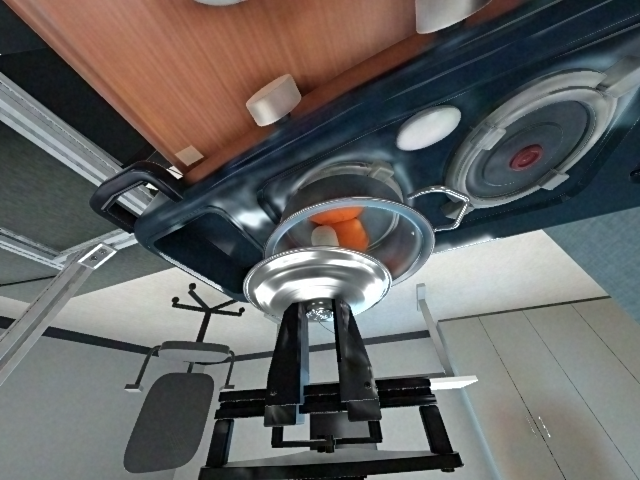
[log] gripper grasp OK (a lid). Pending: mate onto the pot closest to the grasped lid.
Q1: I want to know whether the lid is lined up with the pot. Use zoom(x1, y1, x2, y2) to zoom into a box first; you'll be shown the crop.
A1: zoom(140, 100, 480, 440)
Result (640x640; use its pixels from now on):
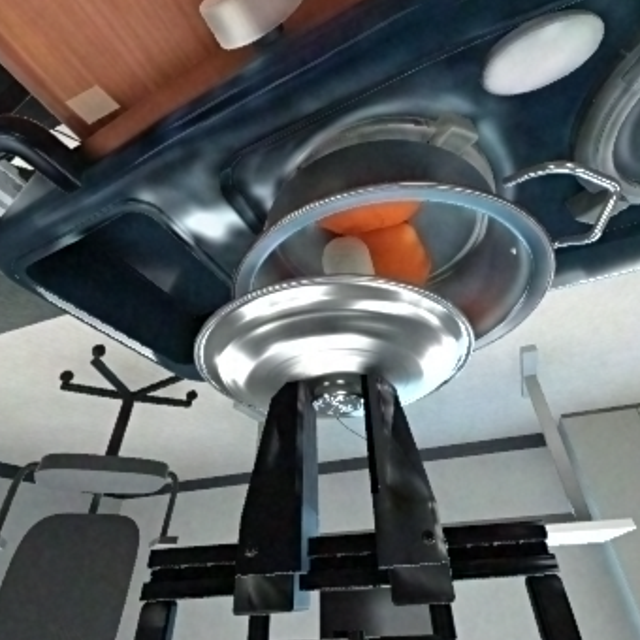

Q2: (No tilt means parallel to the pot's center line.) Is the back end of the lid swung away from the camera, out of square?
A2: No

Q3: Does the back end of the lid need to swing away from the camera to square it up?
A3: Yes

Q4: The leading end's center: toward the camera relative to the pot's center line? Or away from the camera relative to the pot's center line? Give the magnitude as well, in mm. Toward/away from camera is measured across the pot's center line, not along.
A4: Away, 20 mm

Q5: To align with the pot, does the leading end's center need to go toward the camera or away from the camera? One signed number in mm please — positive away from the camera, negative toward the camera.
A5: -20
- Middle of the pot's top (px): (388, 307)
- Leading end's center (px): (335, 358)
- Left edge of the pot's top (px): (235, 319)
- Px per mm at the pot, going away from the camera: 1.7
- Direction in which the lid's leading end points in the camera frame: [-0.05, -0.73, 0.68]
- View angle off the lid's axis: 61°
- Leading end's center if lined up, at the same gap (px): (391, 324)
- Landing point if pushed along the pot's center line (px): (335, 342)
